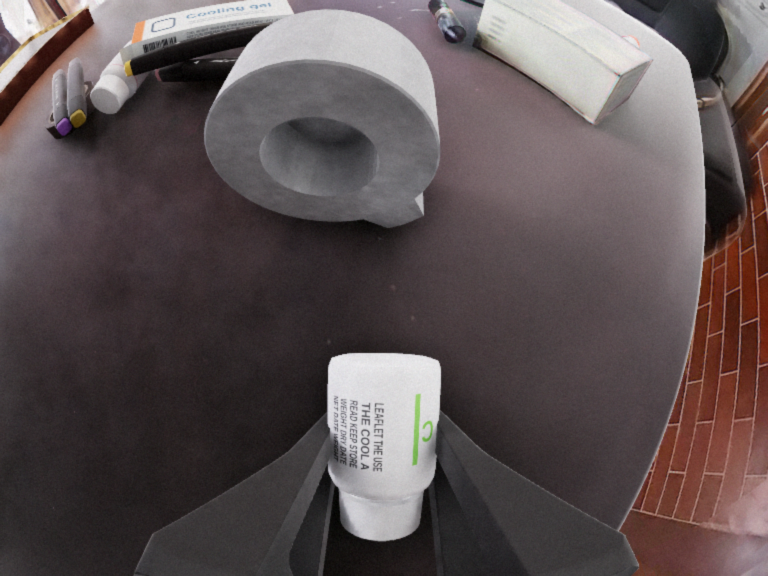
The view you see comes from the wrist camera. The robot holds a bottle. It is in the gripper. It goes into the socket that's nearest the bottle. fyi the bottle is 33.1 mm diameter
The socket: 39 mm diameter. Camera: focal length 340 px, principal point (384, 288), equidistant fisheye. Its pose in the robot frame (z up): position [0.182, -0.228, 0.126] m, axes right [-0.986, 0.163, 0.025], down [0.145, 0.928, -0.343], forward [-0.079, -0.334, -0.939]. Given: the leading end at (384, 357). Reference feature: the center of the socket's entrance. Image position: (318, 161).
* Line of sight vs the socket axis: 50°
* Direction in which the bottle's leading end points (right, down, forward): [0.03, -0.99, 0.10]
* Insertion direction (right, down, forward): [0.03, -0.94, 0.34]
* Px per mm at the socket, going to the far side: 2.0
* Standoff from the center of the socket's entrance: 57.8 mm
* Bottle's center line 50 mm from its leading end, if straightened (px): (379, 522)
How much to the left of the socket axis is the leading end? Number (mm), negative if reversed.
-25.1
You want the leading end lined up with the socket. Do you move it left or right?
Left
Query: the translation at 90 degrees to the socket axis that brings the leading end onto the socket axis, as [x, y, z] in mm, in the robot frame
[23.1, -4.6, 16.7]
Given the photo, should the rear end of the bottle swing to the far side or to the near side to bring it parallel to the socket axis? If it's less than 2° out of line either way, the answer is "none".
Near side
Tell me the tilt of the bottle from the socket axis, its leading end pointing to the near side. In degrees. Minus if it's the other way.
14
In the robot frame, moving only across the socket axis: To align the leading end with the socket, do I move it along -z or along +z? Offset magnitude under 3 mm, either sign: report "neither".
+z
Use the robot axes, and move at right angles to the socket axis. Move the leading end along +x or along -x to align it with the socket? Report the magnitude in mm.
+x, 23.1 mm
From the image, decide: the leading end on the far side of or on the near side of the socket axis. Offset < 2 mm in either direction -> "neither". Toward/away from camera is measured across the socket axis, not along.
Far side
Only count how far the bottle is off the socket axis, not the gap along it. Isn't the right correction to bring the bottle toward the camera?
Yes
